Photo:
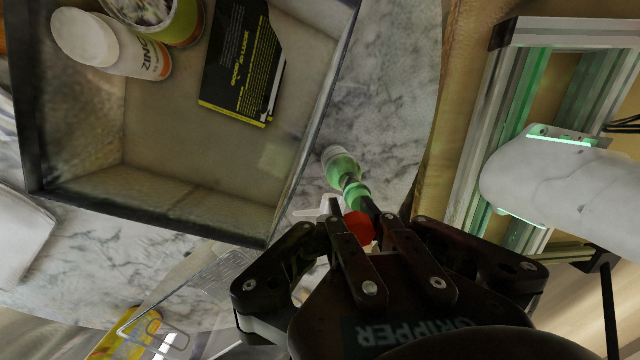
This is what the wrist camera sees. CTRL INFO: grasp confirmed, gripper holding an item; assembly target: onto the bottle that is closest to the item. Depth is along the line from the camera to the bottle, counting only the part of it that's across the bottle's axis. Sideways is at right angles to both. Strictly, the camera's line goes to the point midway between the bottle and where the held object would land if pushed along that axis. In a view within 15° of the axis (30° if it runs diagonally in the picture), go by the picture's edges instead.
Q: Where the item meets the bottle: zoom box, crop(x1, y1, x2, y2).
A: crop(300, 140, 410, 250)
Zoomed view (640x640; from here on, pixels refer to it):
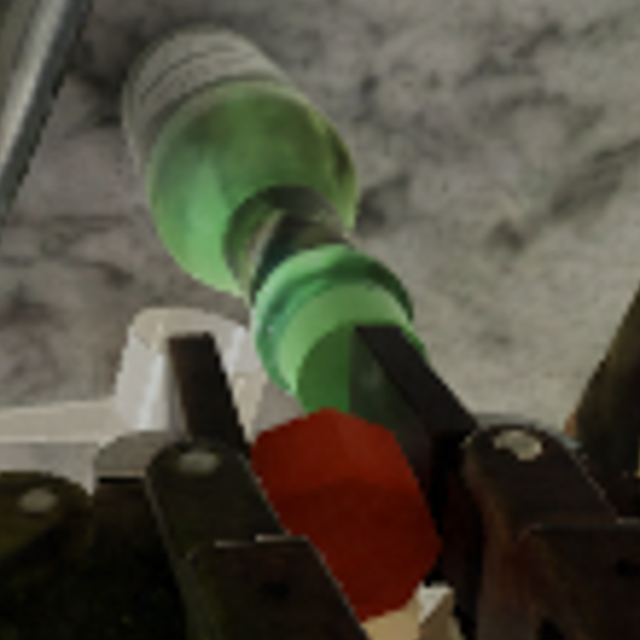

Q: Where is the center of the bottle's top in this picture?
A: (363, 378)

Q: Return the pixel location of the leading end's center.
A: (321, 489)

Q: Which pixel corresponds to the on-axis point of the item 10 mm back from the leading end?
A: (339, 538)

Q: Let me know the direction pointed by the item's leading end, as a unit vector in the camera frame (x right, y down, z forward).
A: [-0.05, -0.39, 0.92]

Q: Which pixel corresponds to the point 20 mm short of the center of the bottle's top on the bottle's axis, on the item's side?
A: (404, 447)

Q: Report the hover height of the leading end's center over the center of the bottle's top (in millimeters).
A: 32.6 mm

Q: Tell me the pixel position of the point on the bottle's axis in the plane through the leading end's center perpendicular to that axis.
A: (435, 499)

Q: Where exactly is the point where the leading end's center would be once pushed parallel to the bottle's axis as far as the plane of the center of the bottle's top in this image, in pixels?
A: (268, 369)

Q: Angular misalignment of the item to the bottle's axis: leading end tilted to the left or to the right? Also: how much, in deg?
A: right, 2 deg

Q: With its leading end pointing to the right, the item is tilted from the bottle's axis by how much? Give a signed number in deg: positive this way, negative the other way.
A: 2

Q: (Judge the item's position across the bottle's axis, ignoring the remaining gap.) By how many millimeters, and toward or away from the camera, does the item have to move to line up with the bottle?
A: 9.4 mm away from the camera.

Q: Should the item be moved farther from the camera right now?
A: Yes

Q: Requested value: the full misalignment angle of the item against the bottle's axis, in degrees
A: 2 deg
